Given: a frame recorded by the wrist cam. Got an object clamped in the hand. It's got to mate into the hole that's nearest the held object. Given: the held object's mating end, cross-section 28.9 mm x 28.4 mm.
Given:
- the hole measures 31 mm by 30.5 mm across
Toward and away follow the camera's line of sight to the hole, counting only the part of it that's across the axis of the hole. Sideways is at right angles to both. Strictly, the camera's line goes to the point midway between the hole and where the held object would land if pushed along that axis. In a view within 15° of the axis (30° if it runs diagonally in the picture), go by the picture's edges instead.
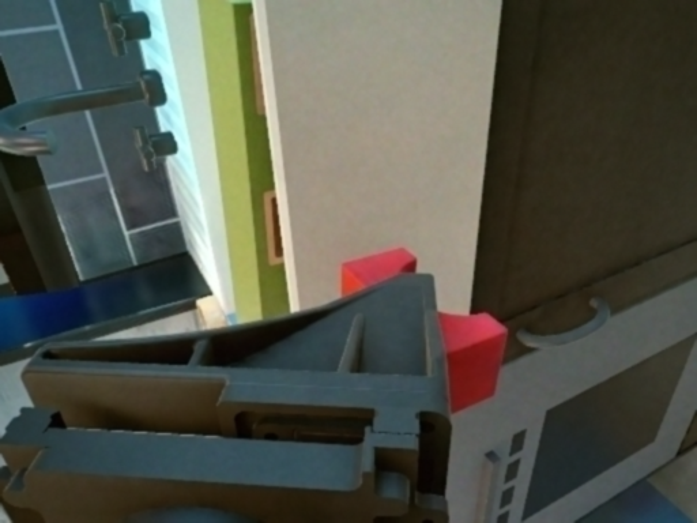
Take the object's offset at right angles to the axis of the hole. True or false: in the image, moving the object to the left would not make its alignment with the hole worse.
True

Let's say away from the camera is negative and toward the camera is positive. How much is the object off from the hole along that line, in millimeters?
-6.7 mm
